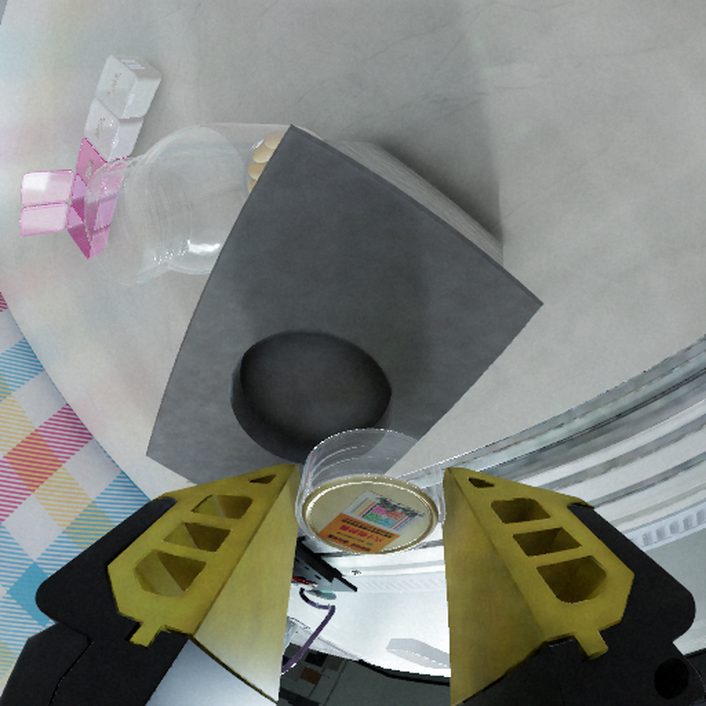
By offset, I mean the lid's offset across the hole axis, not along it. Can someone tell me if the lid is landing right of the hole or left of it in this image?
It's landing right of it.
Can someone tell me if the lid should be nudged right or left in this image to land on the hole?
It should be nudged left.
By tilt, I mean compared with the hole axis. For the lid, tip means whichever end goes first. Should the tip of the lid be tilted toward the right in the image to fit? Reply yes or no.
no
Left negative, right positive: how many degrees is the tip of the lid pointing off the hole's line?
2°
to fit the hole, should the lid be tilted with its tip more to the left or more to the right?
left
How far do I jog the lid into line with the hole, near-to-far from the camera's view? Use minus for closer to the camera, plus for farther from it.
-21.5 mm
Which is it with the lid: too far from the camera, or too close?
Too far from the camera, 21.5 mm.
